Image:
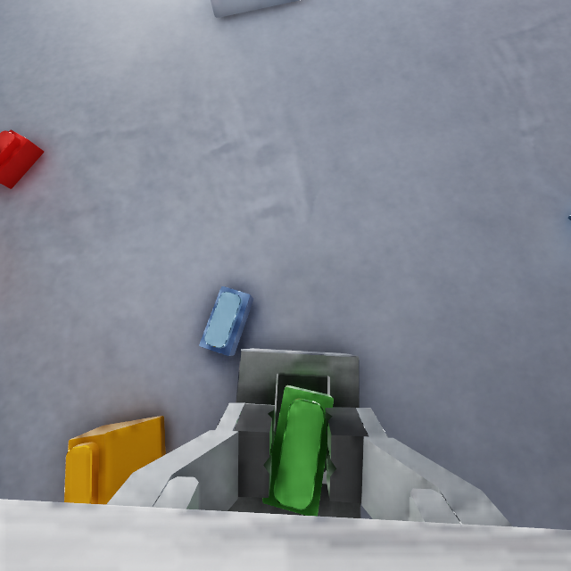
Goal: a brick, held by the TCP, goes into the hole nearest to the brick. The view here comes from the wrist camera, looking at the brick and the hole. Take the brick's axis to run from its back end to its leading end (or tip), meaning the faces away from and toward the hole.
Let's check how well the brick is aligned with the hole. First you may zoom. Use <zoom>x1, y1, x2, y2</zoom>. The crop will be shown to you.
<zoom>200, 330, 440, 570</zoom>
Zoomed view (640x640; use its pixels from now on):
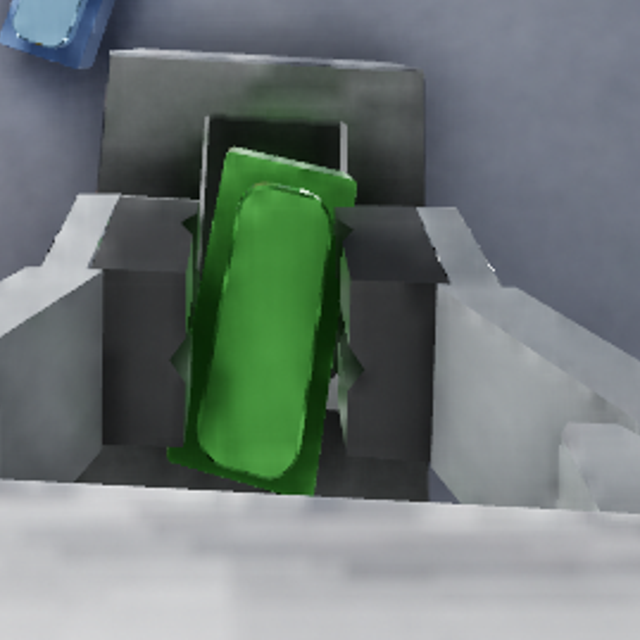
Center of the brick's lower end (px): (265, 291)
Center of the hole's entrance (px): (271, 255)
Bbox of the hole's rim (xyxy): [189, 114, 347, 410]
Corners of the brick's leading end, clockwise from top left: (229, 145), (348, 173), (307, 459), (174, 422)
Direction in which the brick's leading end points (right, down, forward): [0.04, 0.33, 0.94]
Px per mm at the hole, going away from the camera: 7.9
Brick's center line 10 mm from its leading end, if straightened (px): (266, 324)
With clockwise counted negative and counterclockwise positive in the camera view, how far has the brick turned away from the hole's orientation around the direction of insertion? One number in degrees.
-9°
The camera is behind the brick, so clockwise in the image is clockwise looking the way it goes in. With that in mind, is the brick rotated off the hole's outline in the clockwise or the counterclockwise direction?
It's rotated off in the clockwise direction.
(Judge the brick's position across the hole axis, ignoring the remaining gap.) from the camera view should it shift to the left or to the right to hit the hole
to the right
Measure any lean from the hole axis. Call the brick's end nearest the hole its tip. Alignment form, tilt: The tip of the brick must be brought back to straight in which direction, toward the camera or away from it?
The tip must be brought back 6° toward the camera.
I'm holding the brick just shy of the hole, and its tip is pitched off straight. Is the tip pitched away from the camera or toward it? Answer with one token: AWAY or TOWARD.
AWAY
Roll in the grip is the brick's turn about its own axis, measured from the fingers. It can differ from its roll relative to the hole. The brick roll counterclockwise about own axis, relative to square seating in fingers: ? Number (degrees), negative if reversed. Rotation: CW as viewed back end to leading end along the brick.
-10
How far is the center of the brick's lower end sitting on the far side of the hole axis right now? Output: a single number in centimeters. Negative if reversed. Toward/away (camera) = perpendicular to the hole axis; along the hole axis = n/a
0.2
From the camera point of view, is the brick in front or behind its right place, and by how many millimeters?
Behind, 2 mm
